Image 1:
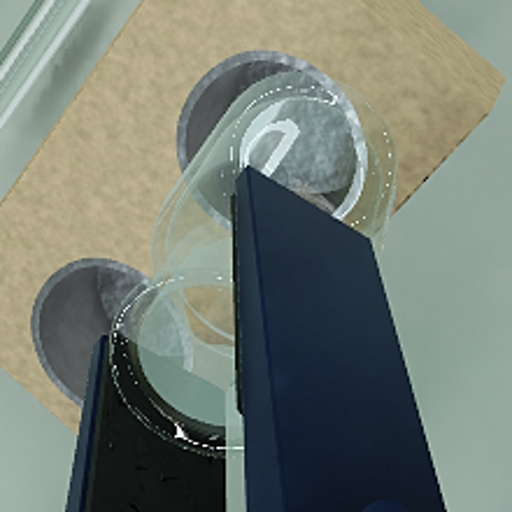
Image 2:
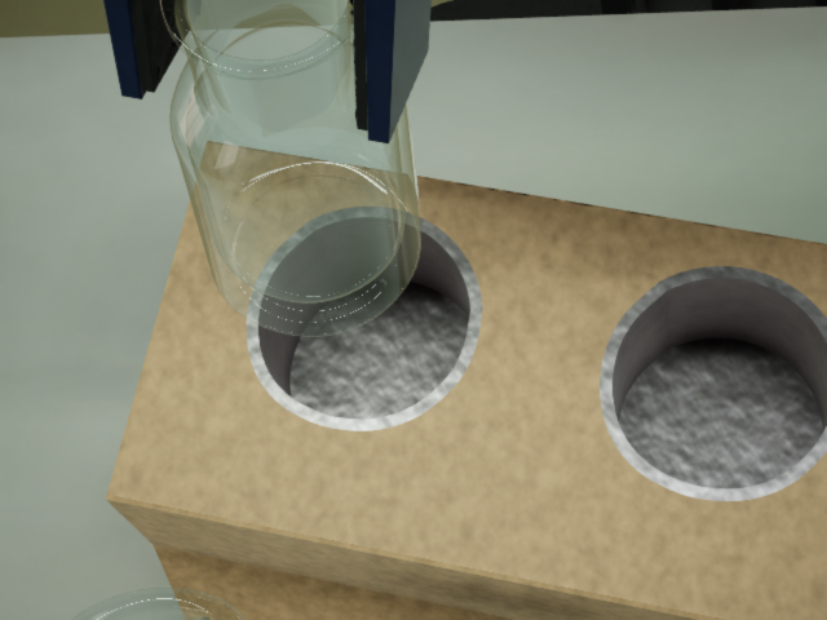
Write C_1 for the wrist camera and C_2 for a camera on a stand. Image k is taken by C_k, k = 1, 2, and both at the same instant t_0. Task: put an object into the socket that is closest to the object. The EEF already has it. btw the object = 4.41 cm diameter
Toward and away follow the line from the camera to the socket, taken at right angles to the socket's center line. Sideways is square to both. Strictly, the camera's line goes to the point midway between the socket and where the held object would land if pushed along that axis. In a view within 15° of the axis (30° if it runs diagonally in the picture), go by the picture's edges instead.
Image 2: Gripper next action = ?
Swing the object's tail end 6 degrees left and 6 degrees closer to the camera, pivoting on its leading end. Shift the object 3.1 mm right and 13.2 mm closer to the camera. Then push it straight in.
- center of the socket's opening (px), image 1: (268, 150)
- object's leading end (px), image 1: (305, 159)
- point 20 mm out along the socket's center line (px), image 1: (243, 172)
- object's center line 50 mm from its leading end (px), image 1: (261, 256)
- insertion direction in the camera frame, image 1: [0.32, -0.31, 0.90]
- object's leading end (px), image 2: (315, 247)
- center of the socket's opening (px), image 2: (362, 317)
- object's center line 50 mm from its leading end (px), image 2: (288, 114)
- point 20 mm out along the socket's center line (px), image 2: (348, 284)
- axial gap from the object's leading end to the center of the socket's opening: 13.6 mm
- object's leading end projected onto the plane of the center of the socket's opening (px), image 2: (325, 270)
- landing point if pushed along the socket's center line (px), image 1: (320, 144)
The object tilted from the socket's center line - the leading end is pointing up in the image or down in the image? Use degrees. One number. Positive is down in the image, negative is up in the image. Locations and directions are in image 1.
-7
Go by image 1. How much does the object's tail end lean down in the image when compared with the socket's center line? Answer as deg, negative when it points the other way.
7
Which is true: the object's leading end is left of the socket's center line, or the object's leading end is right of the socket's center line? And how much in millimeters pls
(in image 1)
right, 13.3 mm
